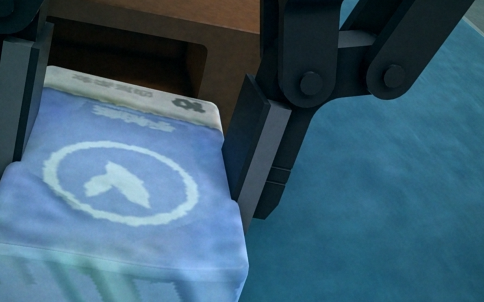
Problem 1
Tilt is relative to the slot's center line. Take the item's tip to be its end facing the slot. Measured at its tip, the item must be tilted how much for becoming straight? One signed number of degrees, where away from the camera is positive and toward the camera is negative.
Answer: -11°
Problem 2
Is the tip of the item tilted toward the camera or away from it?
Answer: away
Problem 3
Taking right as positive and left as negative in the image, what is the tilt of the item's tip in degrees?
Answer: 6°
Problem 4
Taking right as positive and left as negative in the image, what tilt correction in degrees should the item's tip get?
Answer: -6°
